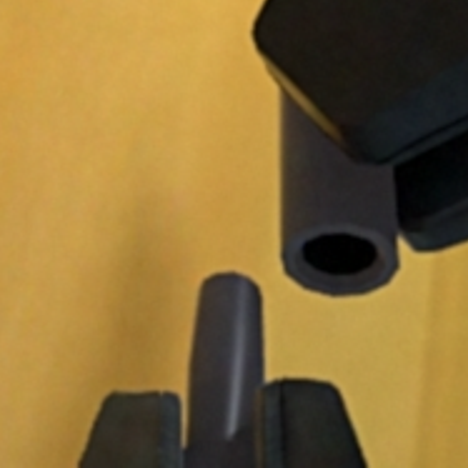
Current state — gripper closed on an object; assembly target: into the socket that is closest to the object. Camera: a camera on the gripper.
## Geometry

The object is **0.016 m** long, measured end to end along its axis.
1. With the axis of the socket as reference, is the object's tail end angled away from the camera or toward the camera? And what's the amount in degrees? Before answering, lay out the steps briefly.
If it were straight, the object would be seen about 57° from end-on
It's seen about 51° from end-on
Its tail end leans 57 - 51 = 6° toward the camera, so its leading end points away from the camera
=> toward, 6°
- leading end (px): (230, 294)
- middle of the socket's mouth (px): (340, 260)
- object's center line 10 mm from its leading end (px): (223, 435)
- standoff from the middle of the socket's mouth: 3.2 mm
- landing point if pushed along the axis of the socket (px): (232, 251)
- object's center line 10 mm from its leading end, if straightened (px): (222, 445)
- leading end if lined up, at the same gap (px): (341, 303)
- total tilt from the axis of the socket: 6°
